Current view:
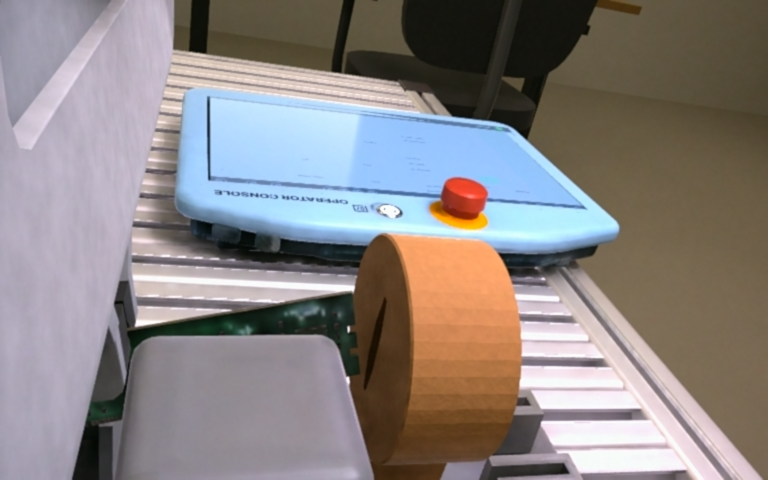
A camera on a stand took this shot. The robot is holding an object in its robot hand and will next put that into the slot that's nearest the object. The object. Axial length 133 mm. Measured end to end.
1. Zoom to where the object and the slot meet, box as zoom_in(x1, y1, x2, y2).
zoom_in(70, 110, 440, 480)
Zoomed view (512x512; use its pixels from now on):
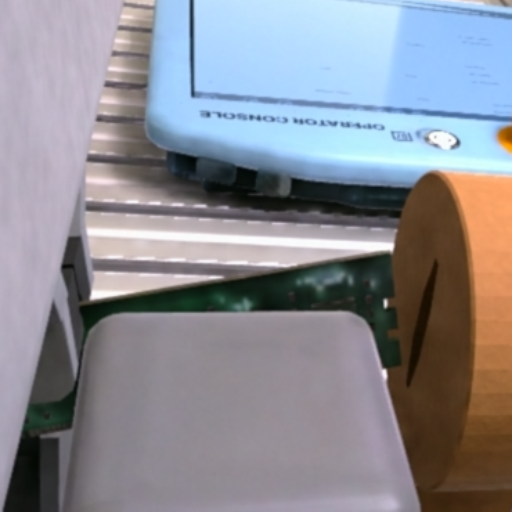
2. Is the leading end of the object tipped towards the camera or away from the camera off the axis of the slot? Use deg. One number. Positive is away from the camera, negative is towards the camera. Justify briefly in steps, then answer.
If it were straight, the object would be seen about 76° from end-on
It's seen about 85° from end-on
Its rear end leans 85 - 76 = 9° away from the camera, so its leading end points towards the camera
So: -9
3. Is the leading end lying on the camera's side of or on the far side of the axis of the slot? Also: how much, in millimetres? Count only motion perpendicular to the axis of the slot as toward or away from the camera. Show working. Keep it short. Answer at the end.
Leading end at (396, 309), slot at (421, 325)
Gap along the axis ≈ 6.1 mm
Pushed straight in, it lands at (425, 310)
Its miss has a component of 4.0 px towards the camera
Scale that way ≈ 1.36 px/mm
Offset = 4.0 / 1.36 = 2.9 mm
So: 2.9 mm to the camera's side
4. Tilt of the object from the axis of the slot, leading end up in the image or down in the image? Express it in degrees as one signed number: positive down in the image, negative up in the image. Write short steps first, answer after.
Leading end at (396, 309)
50 mm back along its center line: (138, 357)
If it were straight, that would be at (131, 303)
The difference has a component of 54.9 px down in the image
At about 5.44 px/mm, that's 54.9 / 5.44 = 10.1 mm
Its rear end leans asin(10.1 / 50) = 12° that way, so its leading end points up in the image
So: -12
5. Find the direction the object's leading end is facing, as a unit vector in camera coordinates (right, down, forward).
[0.97, -0.16, 0.16]
